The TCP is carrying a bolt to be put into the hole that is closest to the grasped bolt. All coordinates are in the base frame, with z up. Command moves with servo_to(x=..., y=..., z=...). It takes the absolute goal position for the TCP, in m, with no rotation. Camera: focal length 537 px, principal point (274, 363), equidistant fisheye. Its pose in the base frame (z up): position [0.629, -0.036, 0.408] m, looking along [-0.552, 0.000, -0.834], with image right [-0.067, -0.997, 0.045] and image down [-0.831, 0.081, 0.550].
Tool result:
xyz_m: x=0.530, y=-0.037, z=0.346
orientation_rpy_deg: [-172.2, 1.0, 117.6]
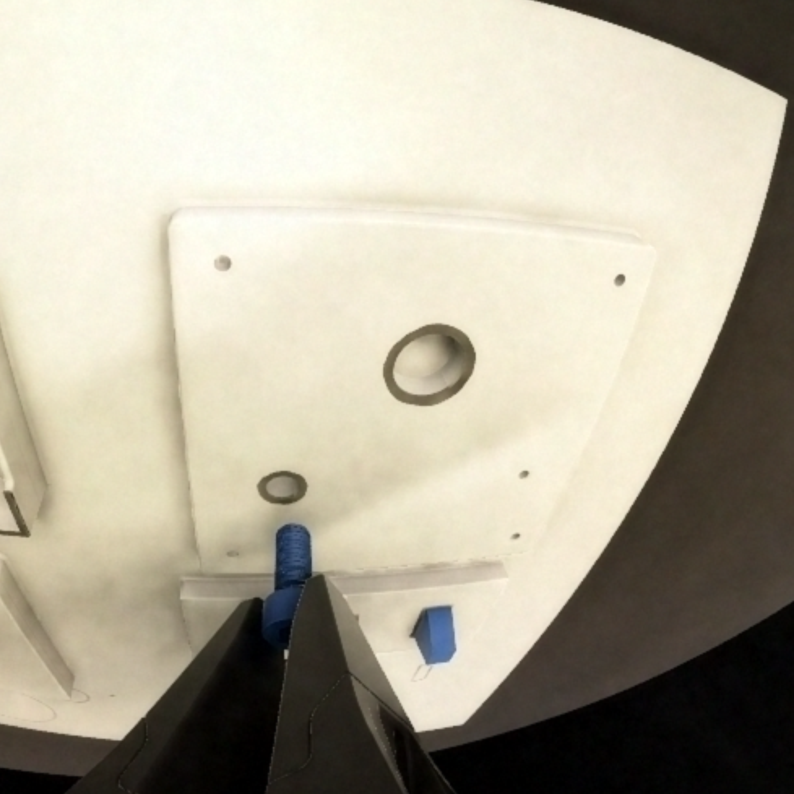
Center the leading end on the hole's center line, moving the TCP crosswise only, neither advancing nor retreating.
servo_to(x=0.530, y=-0.035, z=0.346)
